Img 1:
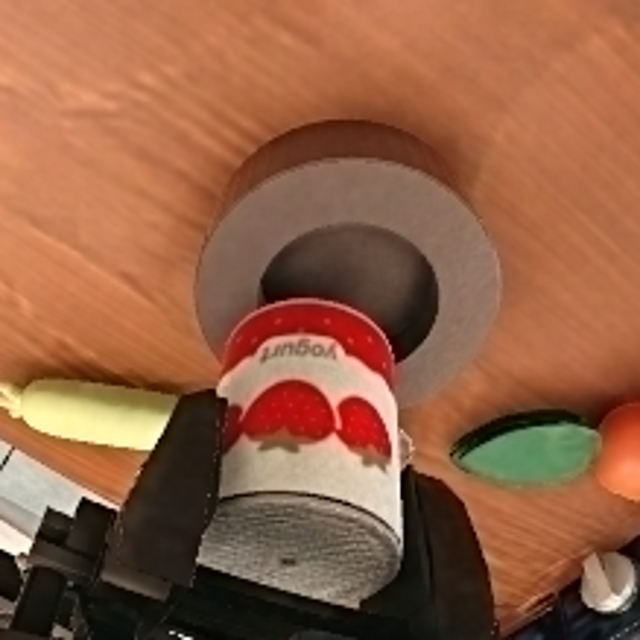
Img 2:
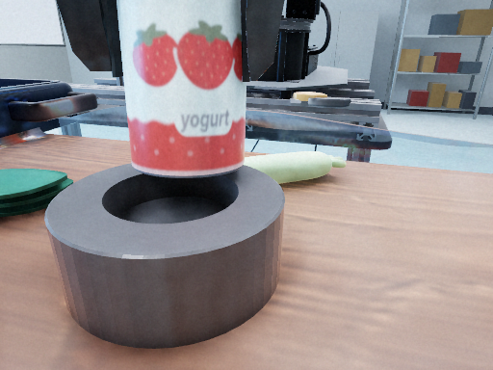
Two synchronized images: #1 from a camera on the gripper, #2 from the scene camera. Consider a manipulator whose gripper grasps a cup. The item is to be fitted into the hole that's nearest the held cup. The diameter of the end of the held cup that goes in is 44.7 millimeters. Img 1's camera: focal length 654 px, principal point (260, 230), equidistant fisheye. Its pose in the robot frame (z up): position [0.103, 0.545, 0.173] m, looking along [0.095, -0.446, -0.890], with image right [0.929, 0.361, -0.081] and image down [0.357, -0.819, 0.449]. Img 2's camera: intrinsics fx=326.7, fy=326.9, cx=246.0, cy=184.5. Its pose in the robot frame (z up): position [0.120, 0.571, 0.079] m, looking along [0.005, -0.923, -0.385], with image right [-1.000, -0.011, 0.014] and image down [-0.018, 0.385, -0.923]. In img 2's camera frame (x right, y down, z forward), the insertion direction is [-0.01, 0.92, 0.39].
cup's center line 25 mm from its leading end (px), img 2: (187, 100)
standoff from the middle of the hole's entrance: 4.5 mm
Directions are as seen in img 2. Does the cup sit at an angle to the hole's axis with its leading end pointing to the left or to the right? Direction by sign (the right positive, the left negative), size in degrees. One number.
-1
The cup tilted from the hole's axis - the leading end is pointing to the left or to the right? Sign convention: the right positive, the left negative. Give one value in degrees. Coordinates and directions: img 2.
-1
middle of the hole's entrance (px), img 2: (172, 191)
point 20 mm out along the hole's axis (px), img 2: (168, 137)
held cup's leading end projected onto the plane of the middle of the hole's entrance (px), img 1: (309, 352)
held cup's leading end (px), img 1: (309, 362)
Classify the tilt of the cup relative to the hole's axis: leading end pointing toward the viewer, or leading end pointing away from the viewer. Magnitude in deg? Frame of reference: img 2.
5 degrees toward
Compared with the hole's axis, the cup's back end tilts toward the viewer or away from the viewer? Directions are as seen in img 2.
away
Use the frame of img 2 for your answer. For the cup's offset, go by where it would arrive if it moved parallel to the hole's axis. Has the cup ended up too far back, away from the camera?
Yes
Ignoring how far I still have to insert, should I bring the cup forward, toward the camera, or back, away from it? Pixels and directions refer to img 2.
I should bring it forward.
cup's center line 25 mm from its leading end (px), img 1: (302, 433)
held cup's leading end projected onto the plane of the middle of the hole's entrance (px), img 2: (190, 173)
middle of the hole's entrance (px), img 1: (348, 305)
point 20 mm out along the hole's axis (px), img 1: (351, 352)
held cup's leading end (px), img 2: (189, 163)
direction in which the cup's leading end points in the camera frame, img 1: [0.12, -0.52, 0.85]
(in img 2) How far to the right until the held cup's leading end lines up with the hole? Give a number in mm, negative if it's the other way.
-7.0
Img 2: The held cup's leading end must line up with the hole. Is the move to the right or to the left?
left
